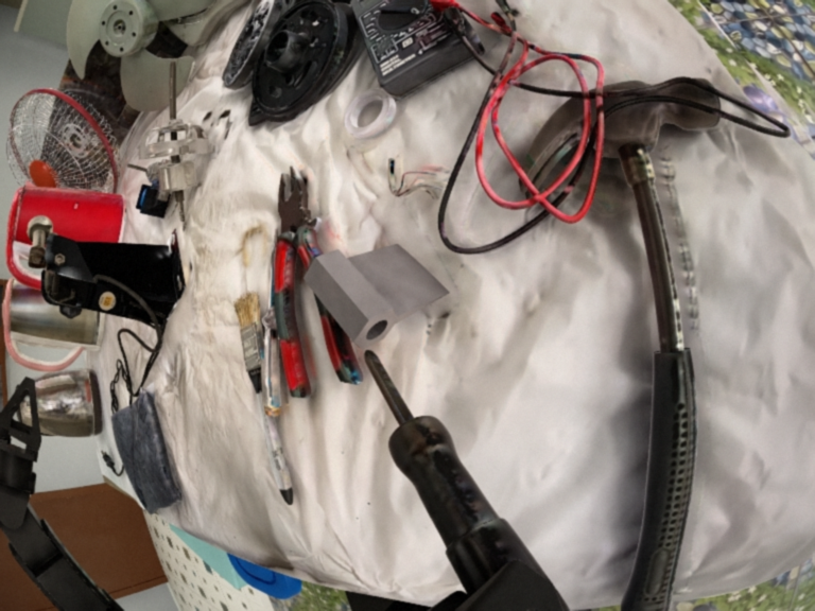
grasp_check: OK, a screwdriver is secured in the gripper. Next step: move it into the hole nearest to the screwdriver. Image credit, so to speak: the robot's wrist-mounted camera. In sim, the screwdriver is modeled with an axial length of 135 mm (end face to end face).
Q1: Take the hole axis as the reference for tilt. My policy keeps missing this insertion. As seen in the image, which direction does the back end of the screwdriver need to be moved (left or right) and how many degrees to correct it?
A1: Right, 7 degrees

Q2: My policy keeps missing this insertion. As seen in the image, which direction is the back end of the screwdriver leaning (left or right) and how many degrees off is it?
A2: Left, 7 degrees

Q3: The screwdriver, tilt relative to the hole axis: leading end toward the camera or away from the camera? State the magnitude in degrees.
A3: 27 degrees away

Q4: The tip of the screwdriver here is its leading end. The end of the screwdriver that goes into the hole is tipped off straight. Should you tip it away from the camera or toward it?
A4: toward
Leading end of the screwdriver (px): (366, 350)
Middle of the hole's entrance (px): (377, 330)
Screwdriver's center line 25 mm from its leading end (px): (386, 387)
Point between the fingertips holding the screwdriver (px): (501, 590)
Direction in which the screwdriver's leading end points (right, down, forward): [-0.40, -0.49, 0.78]
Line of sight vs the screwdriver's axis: 41 degrees
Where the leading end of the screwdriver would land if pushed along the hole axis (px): (360, 342)
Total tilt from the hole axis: 27 degrees
